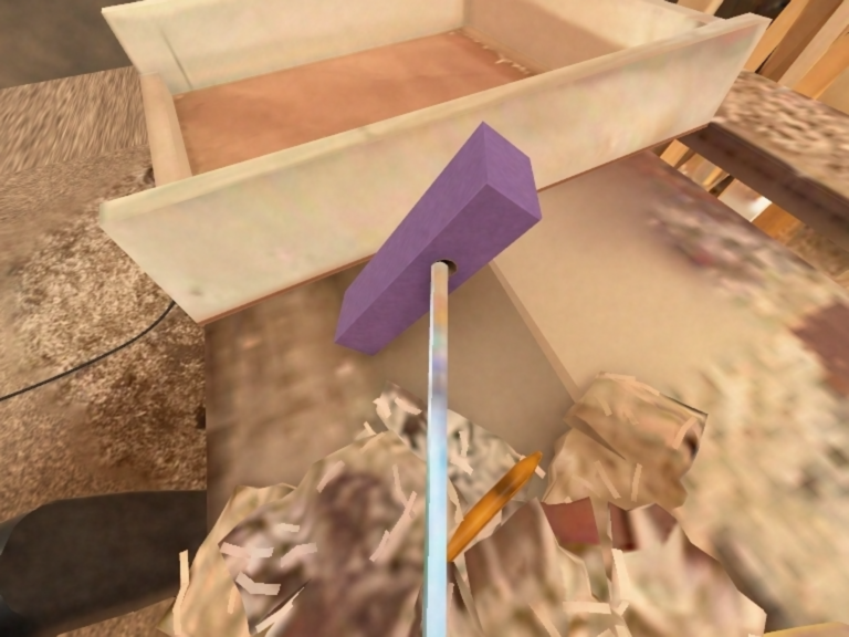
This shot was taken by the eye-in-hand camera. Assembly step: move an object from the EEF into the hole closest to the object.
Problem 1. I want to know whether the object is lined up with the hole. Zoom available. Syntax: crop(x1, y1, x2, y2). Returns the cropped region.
crop(360, 210, 480, 330)
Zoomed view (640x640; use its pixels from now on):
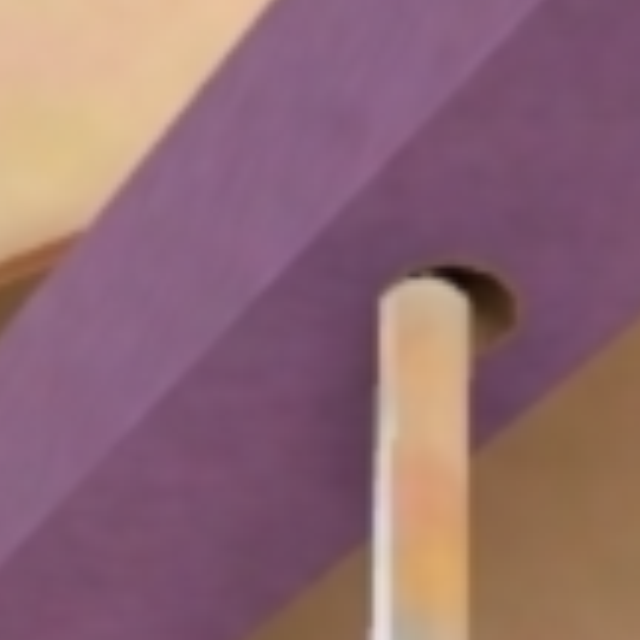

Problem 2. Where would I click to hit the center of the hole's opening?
x=450, y=310

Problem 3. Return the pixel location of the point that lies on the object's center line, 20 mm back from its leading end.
x=421, y=532

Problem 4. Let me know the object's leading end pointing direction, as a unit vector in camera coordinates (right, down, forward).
[0.03, -0.88, 0.47]

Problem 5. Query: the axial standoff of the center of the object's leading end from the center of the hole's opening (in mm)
0.6 mm

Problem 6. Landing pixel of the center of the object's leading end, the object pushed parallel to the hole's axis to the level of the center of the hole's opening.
x=425, y=283

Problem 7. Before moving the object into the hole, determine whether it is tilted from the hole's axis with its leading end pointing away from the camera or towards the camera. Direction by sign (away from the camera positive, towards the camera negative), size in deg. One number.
-7

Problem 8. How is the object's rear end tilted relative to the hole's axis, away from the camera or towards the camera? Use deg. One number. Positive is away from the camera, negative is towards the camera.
7

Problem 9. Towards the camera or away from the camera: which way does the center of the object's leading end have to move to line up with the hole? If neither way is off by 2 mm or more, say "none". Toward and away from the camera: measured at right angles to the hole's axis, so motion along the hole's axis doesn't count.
away

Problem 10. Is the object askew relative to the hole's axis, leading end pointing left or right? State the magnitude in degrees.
left, 1°
